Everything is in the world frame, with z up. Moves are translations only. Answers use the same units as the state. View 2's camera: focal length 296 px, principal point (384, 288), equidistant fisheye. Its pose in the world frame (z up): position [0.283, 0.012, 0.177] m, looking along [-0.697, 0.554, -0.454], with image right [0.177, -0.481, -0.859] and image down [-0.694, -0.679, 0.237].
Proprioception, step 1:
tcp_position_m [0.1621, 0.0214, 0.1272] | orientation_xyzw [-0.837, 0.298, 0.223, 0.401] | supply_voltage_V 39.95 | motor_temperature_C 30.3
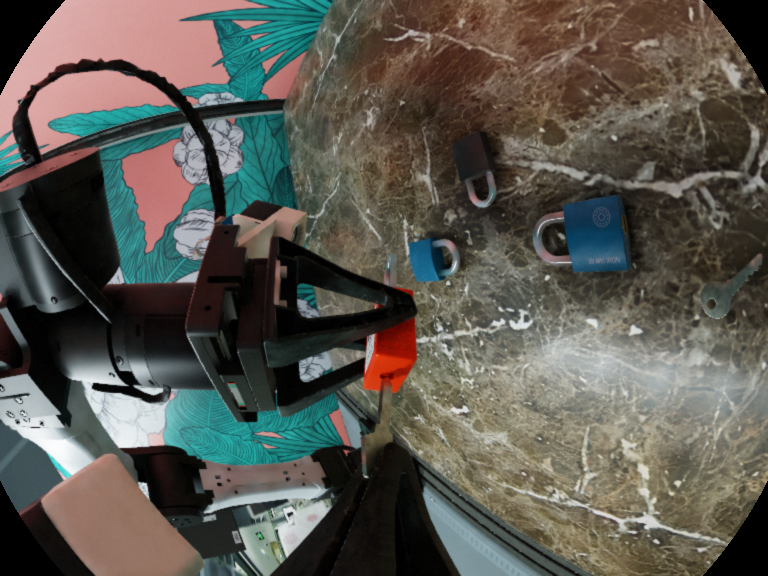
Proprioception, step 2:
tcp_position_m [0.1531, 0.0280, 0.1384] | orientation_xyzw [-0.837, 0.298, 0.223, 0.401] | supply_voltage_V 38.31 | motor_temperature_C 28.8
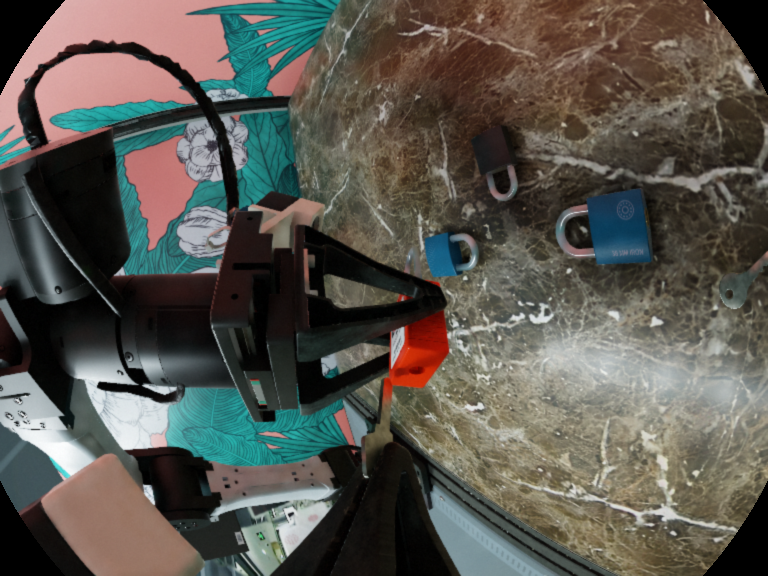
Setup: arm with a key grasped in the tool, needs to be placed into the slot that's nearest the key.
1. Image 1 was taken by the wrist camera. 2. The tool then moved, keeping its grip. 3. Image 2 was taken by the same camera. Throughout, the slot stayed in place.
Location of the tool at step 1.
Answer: [0.1621, 0.0214, 0.1272]
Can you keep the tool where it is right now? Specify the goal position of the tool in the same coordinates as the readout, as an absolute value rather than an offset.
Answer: [0.1531, 0.0280, 0.1384]
